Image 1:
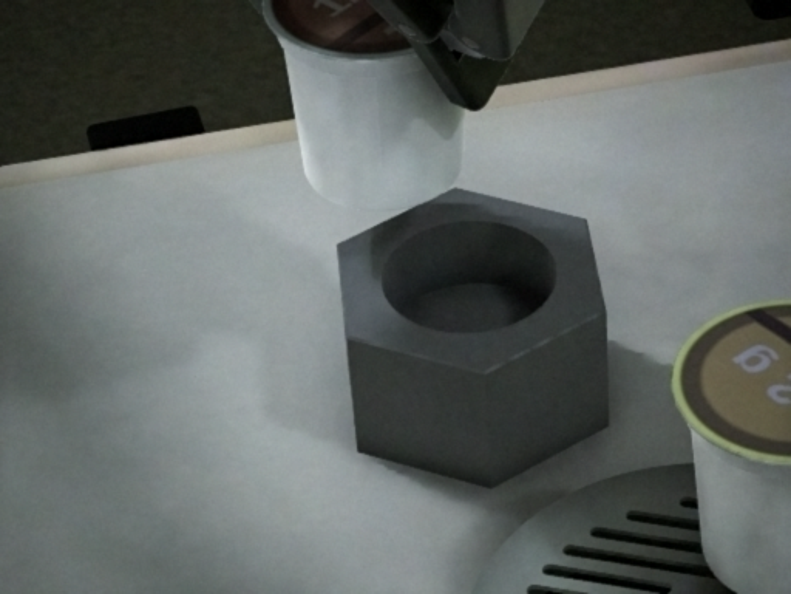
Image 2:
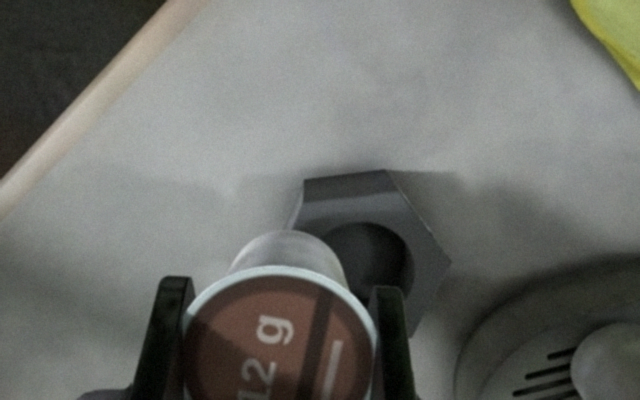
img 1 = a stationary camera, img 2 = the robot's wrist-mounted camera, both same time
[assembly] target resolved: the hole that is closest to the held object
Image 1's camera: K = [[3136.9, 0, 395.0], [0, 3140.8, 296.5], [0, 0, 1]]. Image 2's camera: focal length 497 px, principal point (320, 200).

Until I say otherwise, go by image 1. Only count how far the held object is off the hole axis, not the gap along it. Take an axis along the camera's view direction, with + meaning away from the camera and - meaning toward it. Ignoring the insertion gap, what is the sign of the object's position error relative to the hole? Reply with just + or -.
+
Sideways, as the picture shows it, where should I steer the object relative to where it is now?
Further right
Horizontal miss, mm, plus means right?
-17.3 mm
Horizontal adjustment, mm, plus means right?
17.3 mm
